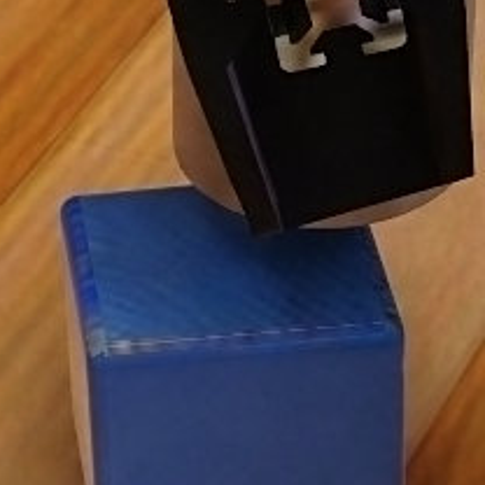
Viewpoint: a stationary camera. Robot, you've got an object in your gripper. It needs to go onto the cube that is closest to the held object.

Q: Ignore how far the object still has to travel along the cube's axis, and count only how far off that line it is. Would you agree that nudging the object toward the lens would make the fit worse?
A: No
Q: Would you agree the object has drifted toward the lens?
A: No
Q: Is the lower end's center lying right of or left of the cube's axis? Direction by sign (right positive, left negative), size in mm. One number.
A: 9.5
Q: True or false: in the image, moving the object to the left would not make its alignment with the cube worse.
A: True
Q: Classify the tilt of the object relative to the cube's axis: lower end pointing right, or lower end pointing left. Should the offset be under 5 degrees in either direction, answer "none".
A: none
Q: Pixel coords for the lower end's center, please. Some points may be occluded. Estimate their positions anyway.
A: [319, 146]
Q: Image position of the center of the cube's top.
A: [225, 255]
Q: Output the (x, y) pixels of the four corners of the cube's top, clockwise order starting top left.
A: [58, 191], [352, 161], [405, 324], [89, 356]
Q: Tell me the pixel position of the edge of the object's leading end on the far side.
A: [315, 67]
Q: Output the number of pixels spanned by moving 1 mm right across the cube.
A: 10.1
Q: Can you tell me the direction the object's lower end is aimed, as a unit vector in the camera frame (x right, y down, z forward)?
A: [0.09, 0.82, 0.56]
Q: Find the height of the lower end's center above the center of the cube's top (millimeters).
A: 8.0 mm
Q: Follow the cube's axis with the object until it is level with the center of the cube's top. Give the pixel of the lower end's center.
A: [320, 212]
